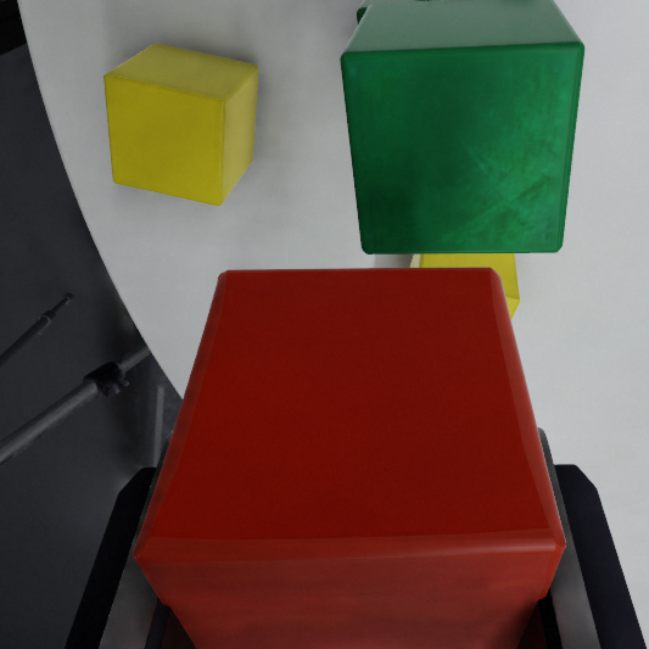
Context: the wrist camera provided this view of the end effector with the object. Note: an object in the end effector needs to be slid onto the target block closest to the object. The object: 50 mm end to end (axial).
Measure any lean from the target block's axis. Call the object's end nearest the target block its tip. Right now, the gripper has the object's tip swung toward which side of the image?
Left

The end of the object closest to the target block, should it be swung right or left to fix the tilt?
It should be swung right.

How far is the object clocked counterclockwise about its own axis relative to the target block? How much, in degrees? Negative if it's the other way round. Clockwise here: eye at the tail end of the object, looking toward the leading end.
-4

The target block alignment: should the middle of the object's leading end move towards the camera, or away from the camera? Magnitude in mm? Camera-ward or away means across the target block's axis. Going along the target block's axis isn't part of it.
towards, 27.8 mm

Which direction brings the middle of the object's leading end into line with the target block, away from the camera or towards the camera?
towards

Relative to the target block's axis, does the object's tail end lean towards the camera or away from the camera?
away

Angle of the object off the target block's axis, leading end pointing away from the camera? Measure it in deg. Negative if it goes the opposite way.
-5
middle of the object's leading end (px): [363, 357]
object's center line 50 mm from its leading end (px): [357, 632]
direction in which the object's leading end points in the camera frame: [-0.01, -0.65, 0.76]
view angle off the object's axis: 49°
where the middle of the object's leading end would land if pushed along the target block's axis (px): [380, 259]
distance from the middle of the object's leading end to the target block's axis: 32.2 mm
